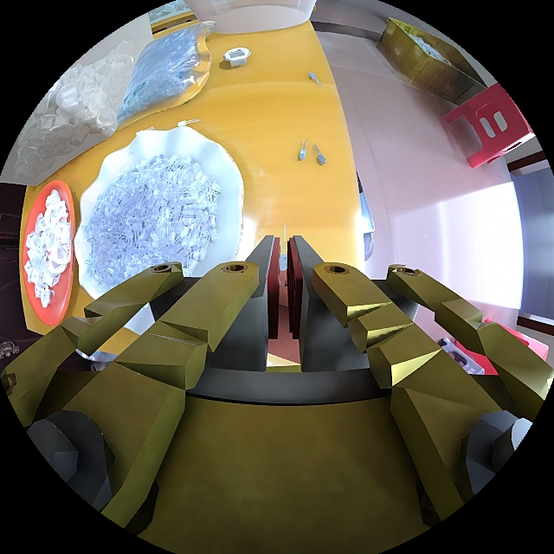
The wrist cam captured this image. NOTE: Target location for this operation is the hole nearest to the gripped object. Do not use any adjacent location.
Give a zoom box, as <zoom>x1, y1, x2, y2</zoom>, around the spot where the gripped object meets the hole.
<zoom>220, 220, 350, 350</zoom>
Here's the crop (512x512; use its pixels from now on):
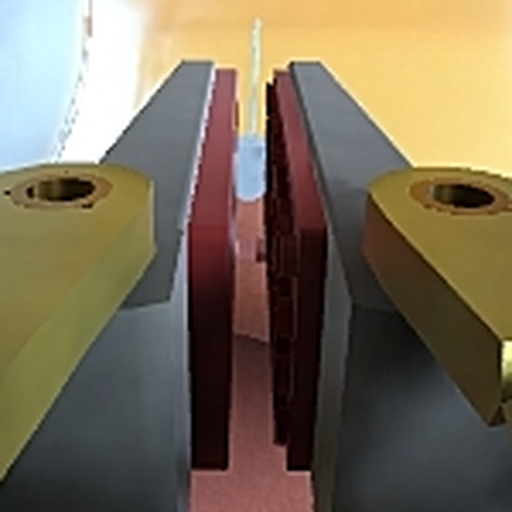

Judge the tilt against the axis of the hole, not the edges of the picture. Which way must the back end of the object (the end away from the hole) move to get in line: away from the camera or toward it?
Toward it

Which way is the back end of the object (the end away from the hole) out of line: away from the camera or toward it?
Away from the camera

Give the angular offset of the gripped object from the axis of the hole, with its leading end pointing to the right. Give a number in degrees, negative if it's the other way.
1.5

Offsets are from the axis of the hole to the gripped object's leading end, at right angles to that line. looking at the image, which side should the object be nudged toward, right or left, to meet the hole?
right

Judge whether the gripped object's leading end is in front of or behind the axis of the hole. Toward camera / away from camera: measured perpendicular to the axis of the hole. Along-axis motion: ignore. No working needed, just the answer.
in front

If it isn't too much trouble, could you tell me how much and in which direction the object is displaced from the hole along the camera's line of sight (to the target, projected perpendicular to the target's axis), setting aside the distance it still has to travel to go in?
6.4 mm toward the camera
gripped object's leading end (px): [248, 199]
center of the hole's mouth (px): [258, 249]
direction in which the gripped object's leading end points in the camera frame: [-0.03, 0.92, 0.39]

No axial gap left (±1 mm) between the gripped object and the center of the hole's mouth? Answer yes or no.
no
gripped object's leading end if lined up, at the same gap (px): [263, 181]
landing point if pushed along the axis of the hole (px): [243, 269]
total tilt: 4.4 degrees
